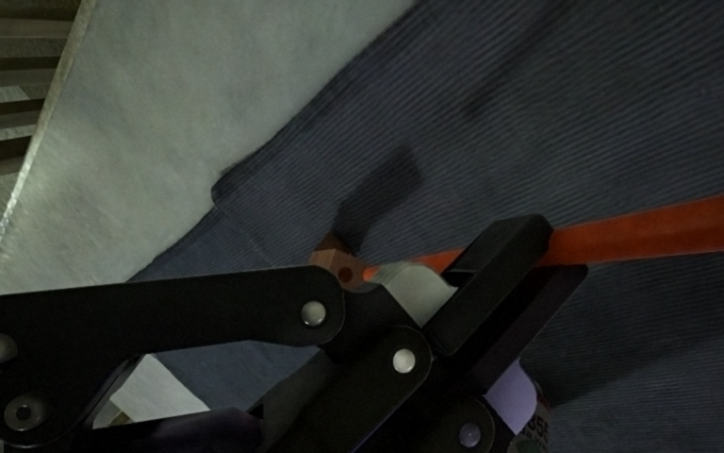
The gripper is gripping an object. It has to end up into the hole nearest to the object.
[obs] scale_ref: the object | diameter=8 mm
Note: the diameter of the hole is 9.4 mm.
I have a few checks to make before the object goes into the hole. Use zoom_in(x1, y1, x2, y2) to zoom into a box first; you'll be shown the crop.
zoom_in(310, 230, 410, 330)
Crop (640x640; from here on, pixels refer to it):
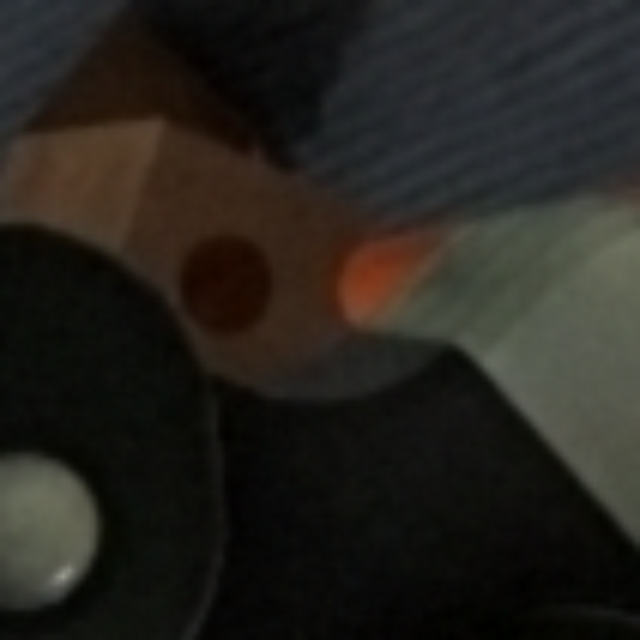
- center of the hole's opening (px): x=226, y=284
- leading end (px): x=385, y=289
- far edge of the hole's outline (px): x=272, y=285
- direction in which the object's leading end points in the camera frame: [-0.30, 0.16, 0.94]
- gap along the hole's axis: 30.2 mm
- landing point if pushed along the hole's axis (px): x=226, y=287
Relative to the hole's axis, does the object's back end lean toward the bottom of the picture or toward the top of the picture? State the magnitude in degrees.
Hard to tell from this view: somewhere between 34.0 degrees up and 4.0 degrees down. I'd look again from closer, or from another side.
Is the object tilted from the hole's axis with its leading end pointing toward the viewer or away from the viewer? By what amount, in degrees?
Hard to tell from this view: probably between 4.0 degrees away and 42.0 degrees away. A closer look or another angle would help.
